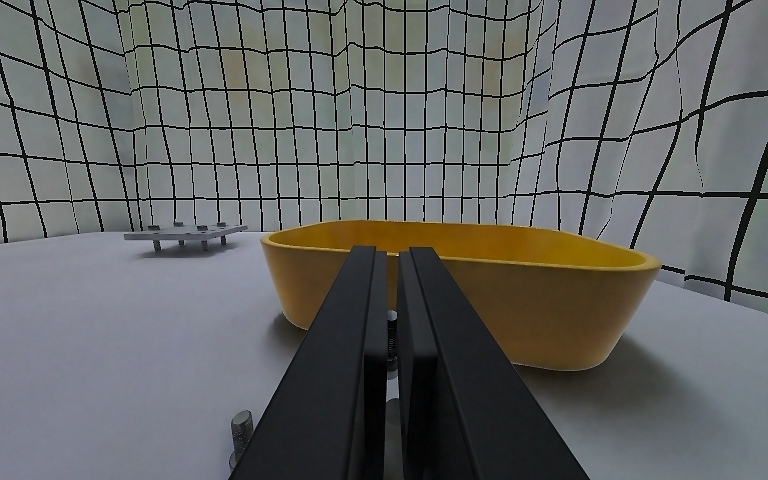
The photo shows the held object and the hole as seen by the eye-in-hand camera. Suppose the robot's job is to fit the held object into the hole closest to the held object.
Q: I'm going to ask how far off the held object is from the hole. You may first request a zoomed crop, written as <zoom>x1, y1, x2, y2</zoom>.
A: <zoom>270, 250, 500, 480</zoom>
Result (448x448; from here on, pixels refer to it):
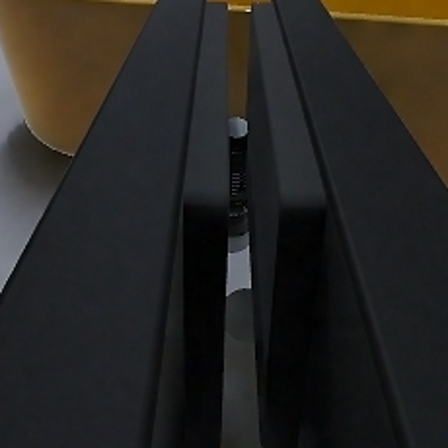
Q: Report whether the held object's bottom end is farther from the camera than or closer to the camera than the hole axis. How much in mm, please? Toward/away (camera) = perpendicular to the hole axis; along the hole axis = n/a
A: farther, 2 mm
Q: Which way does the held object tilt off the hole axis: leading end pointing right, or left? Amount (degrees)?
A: left, 1°
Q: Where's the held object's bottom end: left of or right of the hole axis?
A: left
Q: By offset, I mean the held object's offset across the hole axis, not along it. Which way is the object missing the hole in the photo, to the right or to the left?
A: It's missing it to the left.
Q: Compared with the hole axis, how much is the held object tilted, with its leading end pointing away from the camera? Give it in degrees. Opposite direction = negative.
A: +20
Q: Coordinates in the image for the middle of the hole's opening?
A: [248, 314]
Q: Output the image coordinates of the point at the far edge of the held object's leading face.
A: [232, 206]
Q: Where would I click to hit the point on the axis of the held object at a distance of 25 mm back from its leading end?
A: [236, 132]
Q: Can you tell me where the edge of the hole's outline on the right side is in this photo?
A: [277, 316]
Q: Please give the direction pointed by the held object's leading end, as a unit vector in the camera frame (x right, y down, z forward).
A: [-0.02, 0.86, 0.51]
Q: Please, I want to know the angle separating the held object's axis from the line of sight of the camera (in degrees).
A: 30°
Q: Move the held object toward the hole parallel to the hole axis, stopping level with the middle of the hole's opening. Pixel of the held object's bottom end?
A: [229, 302]
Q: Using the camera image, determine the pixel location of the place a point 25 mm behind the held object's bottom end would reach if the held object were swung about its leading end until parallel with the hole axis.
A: [233, 96]
